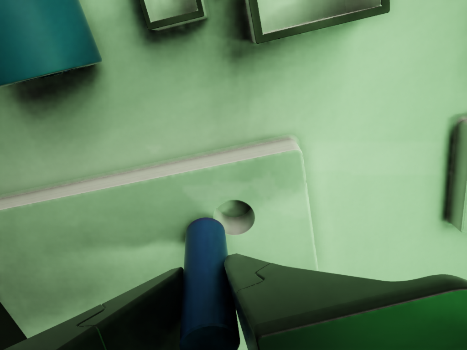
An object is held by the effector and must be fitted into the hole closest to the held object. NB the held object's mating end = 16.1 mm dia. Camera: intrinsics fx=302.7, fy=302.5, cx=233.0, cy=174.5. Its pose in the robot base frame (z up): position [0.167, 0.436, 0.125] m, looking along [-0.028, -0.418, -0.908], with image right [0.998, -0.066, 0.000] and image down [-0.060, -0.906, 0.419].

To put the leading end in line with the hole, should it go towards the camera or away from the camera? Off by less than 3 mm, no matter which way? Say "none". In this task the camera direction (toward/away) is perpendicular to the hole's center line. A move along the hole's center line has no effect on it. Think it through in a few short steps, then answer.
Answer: Leading end at x=205, y=233, hole at x=233, y=218
Gap along the axis ≈ 2.2 mm
Pushed straight in, it lands at x=205, y=230
Its miss has a component of 13.9 px away from the camera
Scale that way ≈ 2.03 px/mm
Offset = 13.9 / 2.03 = 6.8 mm
Final answer: towards
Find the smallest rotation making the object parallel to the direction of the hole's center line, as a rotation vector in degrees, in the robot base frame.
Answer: [-1, -6, 0]
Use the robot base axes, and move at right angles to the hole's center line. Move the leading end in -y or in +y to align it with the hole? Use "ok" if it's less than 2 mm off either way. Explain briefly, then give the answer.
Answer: Move right ≈ 11.2 mm, along [0.99, -0.15, 0.00]
Move away from the camera ≈ -6.9 mm, along [-0.15, -0.99, 0.00]
y: 11.2 × -0.15 + -6.9 × -0.99 = 5.2 mm
Final answer: +y
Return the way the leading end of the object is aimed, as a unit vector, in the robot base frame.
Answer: [-0.10, 0.01, -0.99]
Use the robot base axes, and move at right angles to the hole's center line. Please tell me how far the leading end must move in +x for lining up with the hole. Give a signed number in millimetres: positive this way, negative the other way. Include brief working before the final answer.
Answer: Move right ≈ 11.2 mm, along [0.99, -0.15, 0.00]
Move away from the camera ≈ -6.9 mm, along [-0.15, -0.99, 0.00]
x: 11.2 × 0.99 + -6.9 × -0.15 = 12.1 mm
Final answer: 12.1
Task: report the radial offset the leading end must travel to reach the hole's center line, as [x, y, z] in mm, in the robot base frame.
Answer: [12.1, 5.2, 0.0]
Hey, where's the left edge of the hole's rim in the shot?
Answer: x=213, y=216
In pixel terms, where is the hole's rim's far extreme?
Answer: x=232, y=235
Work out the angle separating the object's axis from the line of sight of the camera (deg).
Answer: 36°
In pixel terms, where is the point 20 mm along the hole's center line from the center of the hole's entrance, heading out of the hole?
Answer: x=234, y=249
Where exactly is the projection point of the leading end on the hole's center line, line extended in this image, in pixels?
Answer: x=233, y=221
